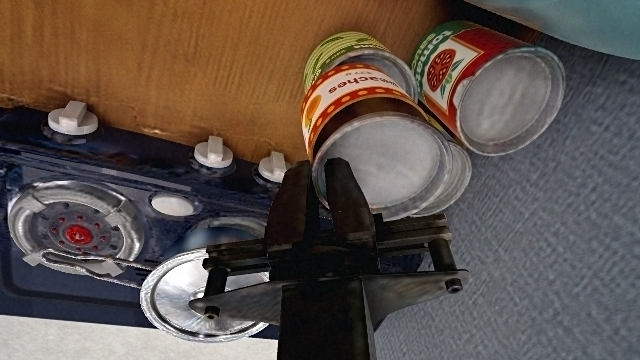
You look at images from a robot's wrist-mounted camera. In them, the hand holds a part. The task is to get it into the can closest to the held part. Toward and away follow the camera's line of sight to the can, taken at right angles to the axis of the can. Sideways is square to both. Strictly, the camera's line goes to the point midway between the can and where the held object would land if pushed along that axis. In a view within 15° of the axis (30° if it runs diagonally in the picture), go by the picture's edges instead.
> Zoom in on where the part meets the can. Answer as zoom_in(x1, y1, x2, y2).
zoom_in(260, 20, 470, 230)
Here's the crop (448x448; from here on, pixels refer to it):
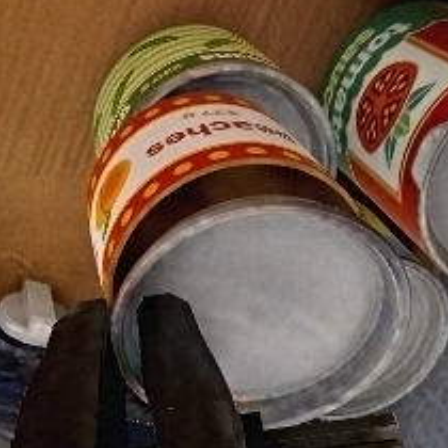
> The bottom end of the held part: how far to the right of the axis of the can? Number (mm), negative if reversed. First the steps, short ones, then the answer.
Leading end at (253,306), can at (241,287)
Gap along the axis ≈ 9.1 mm
Pushed straight in, it lands at (243,287)
Its miss has a component of 2.0 px to the right
Scale that way ≈ 4.21 px/mm
Offset = 2.0 / 4.21 = 0.5 mm
Final answer: 0.5
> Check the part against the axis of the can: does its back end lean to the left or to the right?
left
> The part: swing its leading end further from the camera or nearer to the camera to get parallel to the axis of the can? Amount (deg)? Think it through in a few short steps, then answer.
Leading end at (253,306)
10 mm back along its center line: (261,335)
If it were straight, that would be at (266,329)
The difference has a component of 2.9 px further from the camera
At about 3.62 px/mm, that's 2.9 / 3.62 = 0.8 mm
Its back end leans asin(0.8 / 10) = 5° that way, so its leading end points nearer to the camera
Final answer: 5° further
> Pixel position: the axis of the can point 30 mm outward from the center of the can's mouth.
(278,357)
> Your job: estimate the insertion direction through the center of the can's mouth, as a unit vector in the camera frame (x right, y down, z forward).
[-0.14, -0.54, 0.83]
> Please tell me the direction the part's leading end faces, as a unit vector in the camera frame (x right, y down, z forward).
[-0.04, -0.66, 0.75]
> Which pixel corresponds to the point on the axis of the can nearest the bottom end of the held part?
(251,306)
